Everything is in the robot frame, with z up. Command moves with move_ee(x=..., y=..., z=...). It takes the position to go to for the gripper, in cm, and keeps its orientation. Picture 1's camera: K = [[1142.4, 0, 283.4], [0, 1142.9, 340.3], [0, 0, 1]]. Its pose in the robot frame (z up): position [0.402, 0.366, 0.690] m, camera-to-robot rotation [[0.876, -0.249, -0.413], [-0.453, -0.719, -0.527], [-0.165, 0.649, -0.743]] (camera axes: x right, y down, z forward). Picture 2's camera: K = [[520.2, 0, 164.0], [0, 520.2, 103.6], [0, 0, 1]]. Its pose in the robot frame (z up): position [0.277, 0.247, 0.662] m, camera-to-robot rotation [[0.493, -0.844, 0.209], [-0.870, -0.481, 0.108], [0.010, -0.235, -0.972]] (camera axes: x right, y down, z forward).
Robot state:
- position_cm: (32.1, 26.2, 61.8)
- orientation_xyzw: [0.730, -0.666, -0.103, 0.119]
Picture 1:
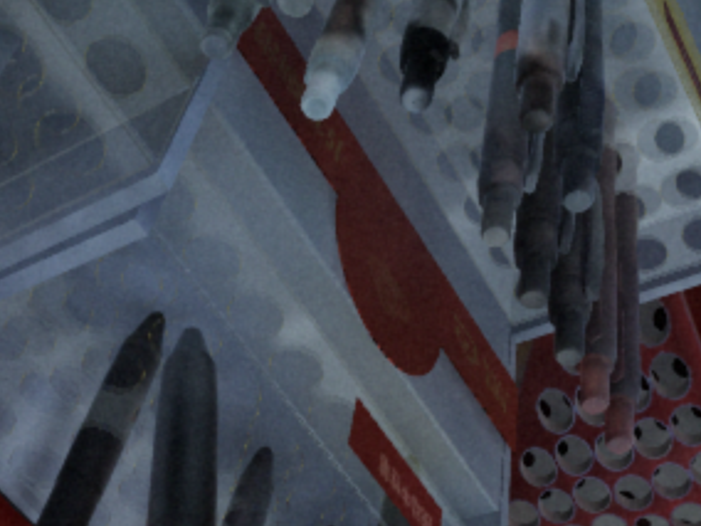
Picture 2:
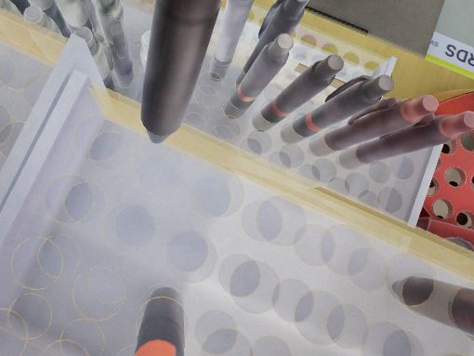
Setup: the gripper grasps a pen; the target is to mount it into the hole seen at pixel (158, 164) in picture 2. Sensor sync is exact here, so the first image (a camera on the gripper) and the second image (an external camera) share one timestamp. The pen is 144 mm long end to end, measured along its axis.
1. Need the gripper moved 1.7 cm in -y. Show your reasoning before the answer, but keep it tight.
Now at (32.1, 26.2, 61.8)
Move by (0.0, -1.7, 0.0)
x: 32.1 + 0.0 = 32.1
y: 26.2 - 1.7 = 24.5
z: 61.8 + 0.0 = 61.8
So: move_ee(x=32.1, y=24.5, z=61.8)
